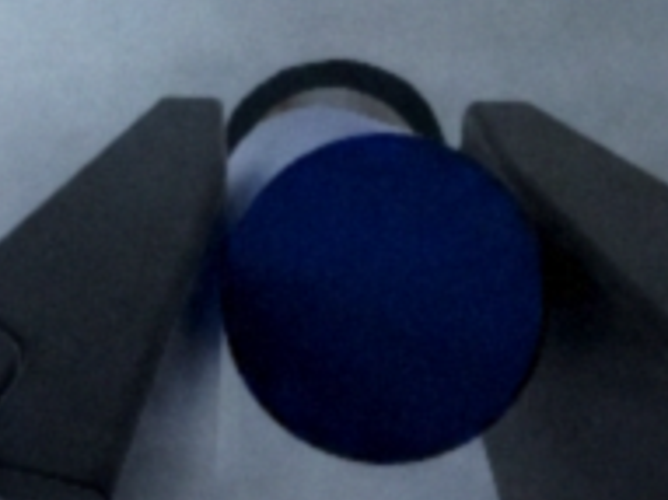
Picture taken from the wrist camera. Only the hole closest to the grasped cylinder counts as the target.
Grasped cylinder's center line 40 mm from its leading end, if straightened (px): (338, 335)
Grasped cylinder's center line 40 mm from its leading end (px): (365, 271)
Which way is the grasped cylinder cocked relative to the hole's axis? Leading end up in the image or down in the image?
Down
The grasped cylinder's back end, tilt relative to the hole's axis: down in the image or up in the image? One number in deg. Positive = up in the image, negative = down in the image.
5.1
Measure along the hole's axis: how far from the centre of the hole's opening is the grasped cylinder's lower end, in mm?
Hard to tell when looking along the axis: probably 17 to 33 mm. A side view would help.
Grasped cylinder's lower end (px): (318, 208)
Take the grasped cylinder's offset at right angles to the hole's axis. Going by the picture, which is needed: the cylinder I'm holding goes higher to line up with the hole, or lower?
lower
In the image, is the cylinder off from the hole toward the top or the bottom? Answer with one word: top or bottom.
top
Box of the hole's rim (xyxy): [237, 87, 425, 274]
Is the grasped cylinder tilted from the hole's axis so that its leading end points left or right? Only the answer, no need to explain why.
Left
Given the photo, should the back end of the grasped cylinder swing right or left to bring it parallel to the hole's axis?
Left
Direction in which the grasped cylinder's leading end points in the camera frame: [-0.01, 0.04, 1.00]
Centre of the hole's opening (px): (331, 181)
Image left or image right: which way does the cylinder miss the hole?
Image left
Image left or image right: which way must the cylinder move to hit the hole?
Image right
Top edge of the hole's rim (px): (332, 87)
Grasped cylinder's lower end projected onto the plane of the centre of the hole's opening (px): (312, 170)
